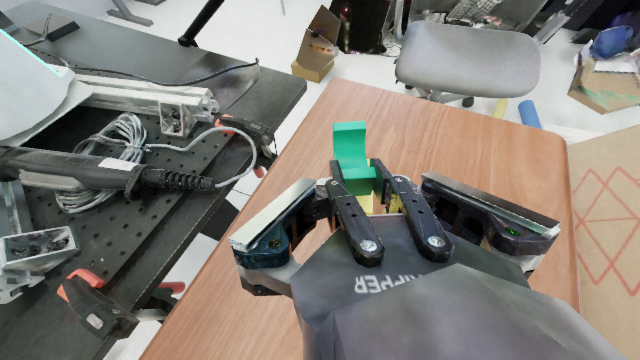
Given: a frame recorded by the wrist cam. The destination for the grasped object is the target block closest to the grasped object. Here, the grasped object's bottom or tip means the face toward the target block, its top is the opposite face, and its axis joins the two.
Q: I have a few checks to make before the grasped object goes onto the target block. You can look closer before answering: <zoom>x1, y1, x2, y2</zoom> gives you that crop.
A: <zoom>300, 120, 410, 230</zoom>
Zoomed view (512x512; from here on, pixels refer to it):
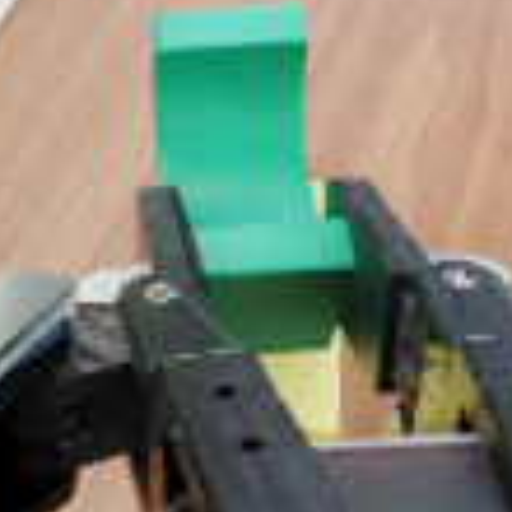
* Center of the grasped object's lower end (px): (233, 223)
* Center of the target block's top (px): (272, 292)
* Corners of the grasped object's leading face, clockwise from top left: (150, 114), (283, 106), (330, 352), (174, 362)
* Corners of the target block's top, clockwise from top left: (212, 172), (342, 182), (342, 433), (193, 418)
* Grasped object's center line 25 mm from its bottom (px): (244, 145)
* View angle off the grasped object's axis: 35°
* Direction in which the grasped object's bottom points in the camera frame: [0.05, 0.52, 0.86]
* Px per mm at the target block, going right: 4.8
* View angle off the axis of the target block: 29°
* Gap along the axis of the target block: 1.72 cm
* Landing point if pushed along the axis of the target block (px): (226, 266)

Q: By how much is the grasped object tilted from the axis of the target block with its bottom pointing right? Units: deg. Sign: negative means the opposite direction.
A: 0

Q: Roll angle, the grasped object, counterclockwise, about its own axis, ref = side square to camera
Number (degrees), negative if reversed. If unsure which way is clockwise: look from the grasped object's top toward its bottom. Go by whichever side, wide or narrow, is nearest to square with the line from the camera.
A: 13

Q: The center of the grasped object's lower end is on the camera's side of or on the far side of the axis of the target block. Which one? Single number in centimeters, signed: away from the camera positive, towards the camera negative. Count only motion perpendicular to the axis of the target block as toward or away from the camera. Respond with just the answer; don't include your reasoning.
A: 0.44

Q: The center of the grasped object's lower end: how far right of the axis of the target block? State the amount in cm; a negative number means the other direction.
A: -1.07

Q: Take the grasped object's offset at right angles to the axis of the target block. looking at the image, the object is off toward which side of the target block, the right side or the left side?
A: the left side

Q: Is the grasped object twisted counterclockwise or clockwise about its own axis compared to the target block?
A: Counterclockwise

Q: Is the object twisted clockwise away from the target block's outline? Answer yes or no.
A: No
